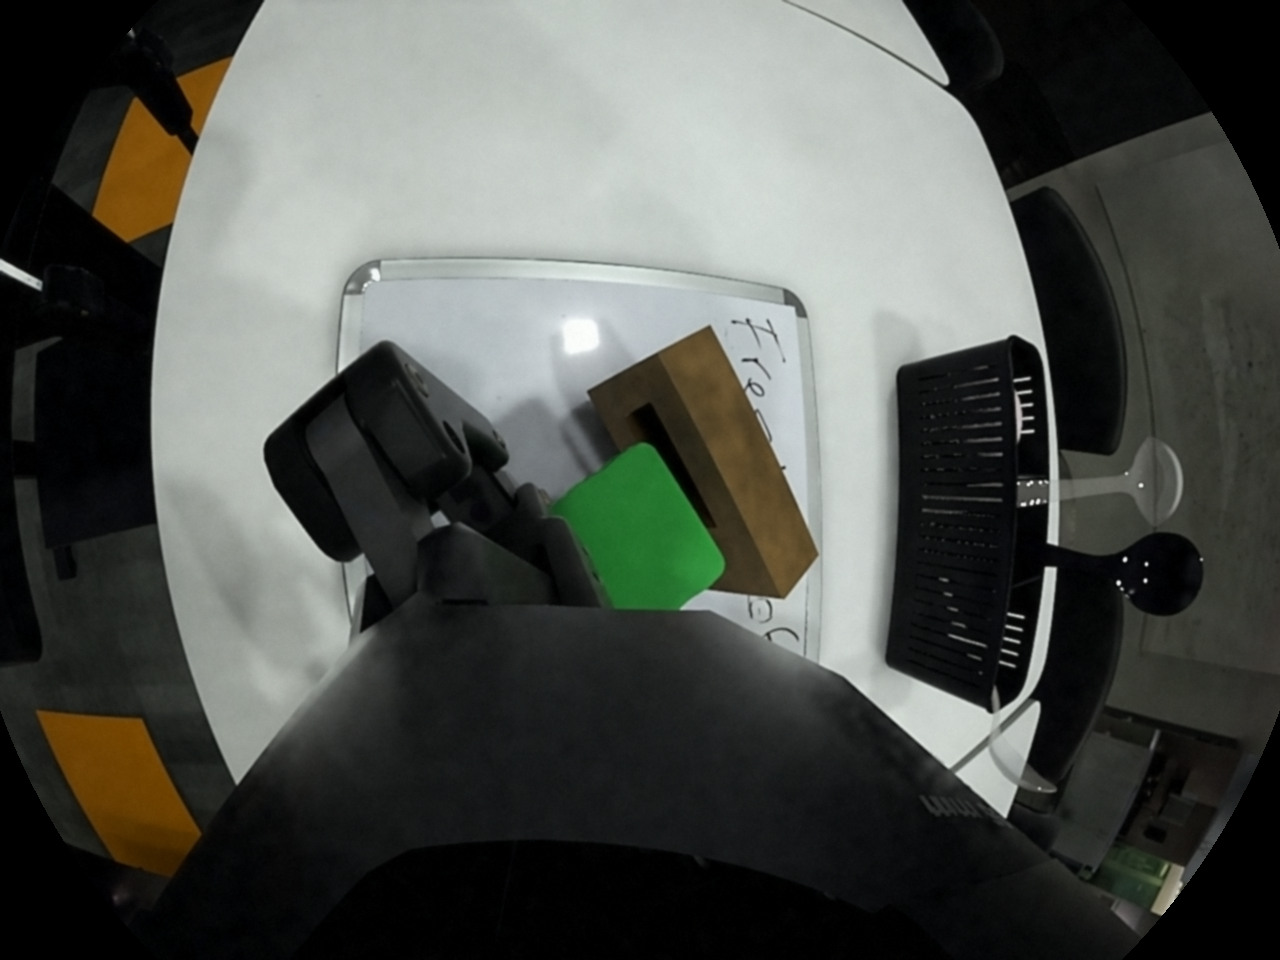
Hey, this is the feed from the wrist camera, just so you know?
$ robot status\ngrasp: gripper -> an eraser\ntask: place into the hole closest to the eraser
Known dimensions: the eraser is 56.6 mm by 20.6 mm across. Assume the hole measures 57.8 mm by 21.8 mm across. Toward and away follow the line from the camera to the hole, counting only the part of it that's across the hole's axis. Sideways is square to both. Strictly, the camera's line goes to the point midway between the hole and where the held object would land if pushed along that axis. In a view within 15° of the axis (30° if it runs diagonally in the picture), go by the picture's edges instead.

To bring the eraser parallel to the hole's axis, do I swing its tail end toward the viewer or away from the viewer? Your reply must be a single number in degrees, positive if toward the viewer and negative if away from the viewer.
17
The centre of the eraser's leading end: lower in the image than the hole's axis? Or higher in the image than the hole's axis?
Lower
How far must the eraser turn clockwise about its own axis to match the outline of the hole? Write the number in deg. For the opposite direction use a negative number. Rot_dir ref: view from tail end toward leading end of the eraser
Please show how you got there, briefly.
Across its leading end, its midline runs from (643, 443) to (716, 558)
Matched to the hole, that would run from (644, 443) to (713, 557)
So it's rolled about 4° anticlockwise
Answer: 4
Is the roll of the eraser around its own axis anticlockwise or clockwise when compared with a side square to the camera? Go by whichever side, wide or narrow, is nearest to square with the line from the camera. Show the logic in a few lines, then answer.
Across its leading end, its midline runs from (643, 443) to (716, 558)
Square to the camera, that would run from (638, 446) to (723, 559)
So it's rolled about 15° clockwise
Answer: Clockwise
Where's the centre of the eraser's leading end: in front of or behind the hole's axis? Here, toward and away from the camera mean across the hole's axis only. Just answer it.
In front
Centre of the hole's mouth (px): (669, 470)
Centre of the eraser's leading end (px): (681, 503)
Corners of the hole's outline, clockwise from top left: (621, 414), (651, 402), (718, 528), (684, 528)
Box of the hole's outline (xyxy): [621, 402, 718, 528]
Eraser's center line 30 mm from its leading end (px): (614, 552)
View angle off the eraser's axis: 74°
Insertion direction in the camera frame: [0.69, -0.52, 0.51]
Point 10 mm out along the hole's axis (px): (652, 483)
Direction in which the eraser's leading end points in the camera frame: [0.79, -0.56, 0.24]
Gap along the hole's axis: 15.8 mm
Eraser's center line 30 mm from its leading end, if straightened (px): (622, 552)
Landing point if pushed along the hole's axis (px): (707, 480)
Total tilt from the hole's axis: 17°
